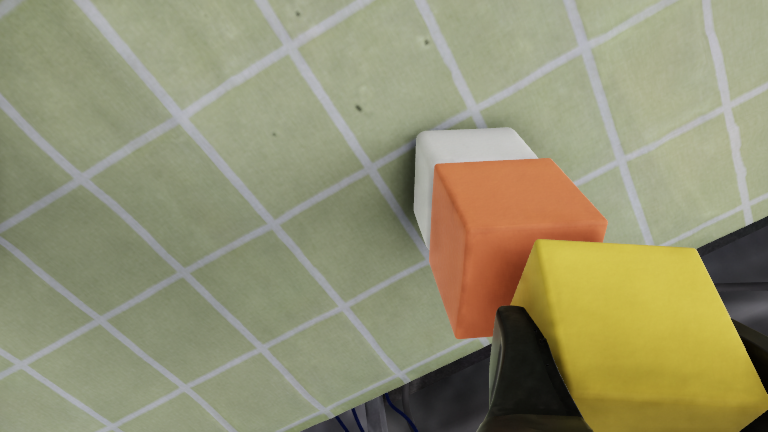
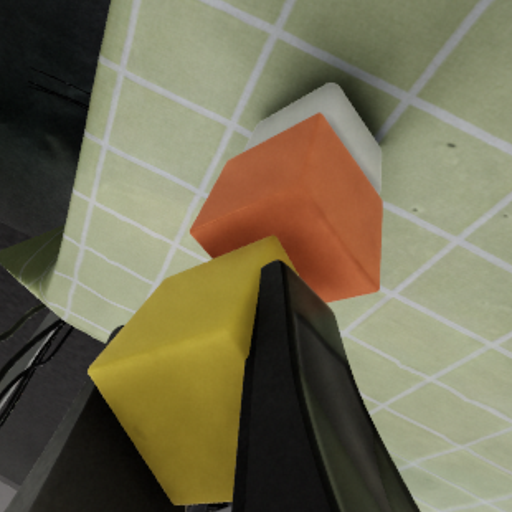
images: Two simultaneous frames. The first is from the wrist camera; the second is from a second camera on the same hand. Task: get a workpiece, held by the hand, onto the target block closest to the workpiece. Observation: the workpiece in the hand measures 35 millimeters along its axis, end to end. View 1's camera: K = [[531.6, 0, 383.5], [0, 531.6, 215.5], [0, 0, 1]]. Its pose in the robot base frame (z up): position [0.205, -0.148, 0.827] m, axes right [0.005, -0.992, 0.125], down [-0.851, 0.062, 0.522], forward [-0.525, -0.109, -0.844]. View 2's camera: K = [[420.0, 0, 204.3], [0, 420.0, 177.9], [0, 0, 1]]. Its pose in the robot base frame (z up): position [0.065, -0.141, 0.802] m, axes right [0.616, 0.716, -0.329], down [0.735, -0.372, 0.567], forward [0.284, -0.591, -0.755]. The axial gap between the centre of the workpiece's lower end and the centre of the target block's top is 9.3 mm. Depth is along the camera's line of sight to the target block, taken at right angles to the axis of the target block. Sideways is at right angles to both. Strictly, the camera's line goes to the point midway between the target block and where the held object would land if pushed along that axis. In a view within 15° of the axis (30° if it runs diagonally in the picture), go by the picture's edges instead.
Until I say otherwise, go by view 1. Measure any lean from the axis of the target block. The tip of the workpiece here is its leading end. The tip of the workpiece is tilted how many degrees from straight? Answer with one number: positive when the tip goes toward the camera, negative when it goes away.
+7°

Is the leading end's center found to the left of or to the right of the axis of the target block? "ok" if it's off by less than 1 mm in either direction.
Right

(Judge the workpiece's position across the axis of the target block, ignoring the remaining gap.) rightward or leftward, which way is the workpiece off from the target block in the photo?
rightward

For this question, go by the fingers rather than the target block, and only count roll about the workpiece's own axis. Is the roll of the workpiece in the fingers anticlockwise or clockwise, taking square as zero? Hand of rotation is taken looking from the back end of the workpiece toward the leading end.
Clockwise

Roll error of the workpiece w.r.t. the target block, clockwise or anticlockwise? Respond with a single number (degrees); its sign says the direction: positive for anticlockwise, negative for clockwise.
-2

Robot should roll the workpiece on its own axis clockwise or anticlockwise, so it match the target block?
anticlockwise

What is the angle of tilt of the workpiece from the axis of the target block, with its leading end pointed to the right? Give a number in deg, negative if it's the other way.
+15

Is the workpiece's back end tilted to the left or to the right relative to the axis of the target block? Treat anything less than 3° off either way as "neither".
Left

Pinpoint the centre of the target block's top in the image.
[529, 284]

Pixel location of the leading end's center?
[589, 288]

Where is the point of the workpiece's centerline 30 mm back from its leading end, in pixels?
[626, 415]

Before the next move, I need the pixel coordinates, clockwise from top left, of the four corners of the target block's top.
[467, 230], [611, 220], [581, 331], [455, 342]

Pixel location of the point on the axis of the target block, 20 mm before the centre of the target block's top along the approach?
[561, 342]

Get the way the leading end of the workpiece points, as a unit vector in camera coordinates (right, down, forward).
[0.03, -0.72, 0.69]

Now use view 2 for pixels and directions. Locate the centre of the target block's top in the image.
[278, 261]

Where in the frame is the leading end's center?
[249, 313]

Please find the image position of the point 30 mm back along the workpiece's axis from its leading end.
[207, 407]

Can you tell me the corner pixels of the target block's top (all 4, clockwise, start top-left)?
[185, 232], [299, 184], [381, 293], [263, 319]

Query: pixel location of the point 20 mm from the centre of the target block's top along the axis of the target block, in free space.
[260, 329]

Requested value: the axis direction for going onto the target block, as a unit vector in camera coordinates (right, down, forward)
[0.33, -0.57, 0.76]

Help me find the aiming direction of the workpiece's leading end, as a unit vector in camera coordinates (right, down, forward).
[0.36, -0.30, 0.88]

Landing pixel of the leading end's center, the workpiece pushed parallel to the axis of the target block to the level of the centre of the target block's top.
[257, 285]

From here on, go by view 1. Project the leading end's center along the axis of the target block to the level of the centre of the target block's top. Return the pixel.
[572, 264]

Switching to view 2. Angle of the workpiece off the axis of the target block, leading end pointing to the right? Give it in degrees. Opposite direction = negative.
+4
